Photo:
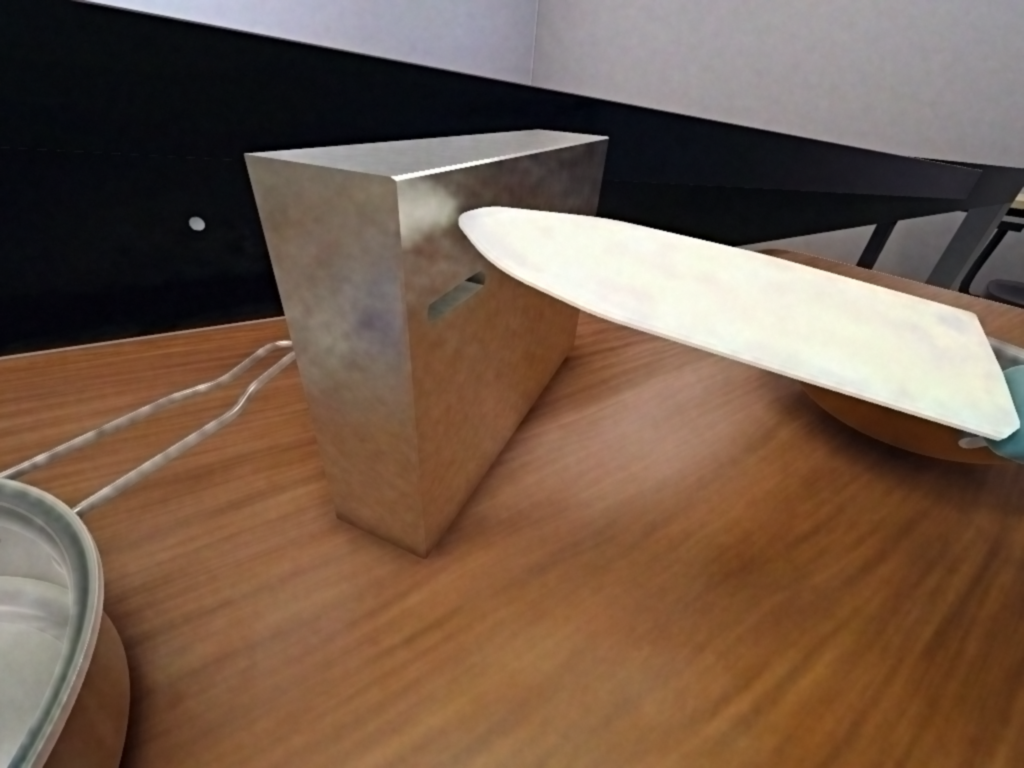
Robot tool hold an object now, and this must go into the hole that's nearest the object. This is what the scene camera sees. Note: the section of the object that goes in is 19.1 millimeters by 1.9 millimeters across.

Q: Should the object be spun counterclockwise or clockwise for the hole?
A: Clockwise

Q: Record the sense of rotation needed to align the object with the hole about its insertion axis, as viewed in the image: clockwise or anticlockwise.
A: clockwise

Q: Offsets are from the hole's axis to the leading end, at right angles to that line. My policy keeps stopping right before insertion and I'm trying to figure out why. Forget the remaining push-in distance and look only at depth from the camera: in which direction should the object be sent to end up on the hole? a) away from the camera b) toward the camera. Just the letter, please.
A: a

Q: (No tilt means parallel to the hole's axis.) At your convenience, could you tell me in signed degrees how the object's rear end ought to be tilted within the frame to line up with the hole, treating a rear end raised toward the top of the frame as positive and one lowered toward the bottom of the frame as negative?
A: +6°

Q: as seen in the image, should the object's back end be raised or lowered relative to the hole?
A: it should be raised.

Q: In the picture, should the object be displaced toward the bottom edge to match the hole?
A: Yes

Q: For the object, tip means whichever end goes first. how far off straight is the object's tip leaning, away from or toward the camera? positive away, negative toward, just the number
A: -11°

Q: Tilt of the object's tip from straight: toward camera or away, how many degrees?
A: Toward, 11°

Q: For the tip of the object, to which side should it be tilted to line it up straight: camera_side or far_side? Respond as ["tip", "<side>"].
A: ["tip", "far_side"]
